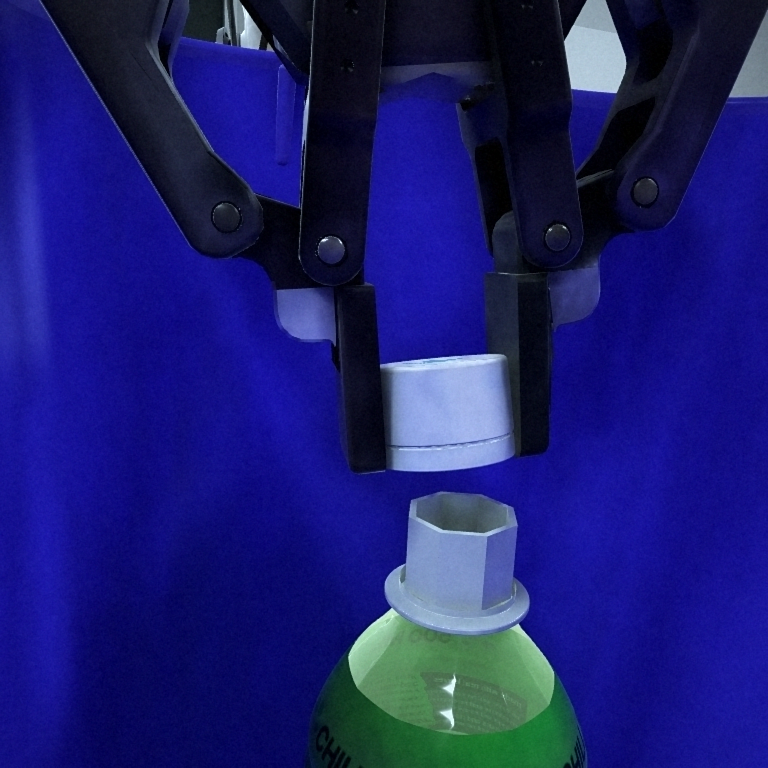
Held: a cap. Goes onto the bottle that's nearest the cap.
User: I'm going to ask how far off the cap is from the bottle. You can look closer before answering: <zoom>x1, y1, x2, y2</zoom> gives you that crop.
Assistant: <zoom>300, 300, 570, 570</zoom>
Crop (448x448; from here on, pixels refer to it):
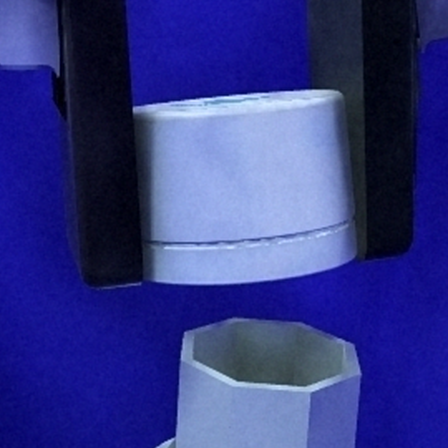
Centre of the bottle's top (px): (269, 352)
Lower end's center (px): (240, 261)
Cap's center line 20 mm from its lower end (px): (226, 106)
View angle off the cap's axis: 79.1 deg
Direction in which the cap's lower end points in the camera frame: [0.09, 0.99, 0.08]

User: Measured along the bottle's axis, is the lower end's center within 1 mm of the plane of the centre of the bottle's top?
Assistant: No
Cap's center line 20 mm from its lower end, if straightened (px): (249, 108)
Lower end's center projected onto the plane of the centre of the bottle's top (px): (234, 353)

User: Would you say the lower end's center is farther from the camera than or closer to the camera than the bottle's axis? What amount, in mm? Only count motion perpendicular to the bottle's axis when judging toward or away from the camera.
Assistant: Closer, 1.3 mm

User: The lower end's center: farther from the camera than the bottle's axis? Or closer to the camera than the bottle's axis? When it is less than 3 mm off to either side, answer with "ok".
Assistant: ok

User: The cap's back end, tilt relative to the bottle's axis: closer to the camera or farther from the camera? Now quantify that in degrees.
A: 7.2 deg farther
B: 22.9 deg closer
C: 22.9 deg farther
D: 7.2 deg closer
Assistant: A

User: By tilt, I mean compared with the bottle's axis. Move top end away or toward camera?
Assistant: toward

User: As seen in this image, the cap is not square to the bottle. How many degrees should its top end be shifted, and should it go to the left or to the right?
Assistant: 8.6 degrees, to the right

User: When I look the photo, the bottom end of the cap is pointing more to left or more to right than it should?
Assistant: right

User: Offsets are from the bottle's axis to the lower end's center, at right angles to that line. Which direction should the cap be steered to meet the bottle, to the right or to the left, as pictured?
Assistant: It should be steered to the right.

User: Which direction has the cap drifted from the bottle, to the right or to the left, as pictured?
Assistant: It has drifted to the left.
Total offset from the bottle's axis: 4.7 mm
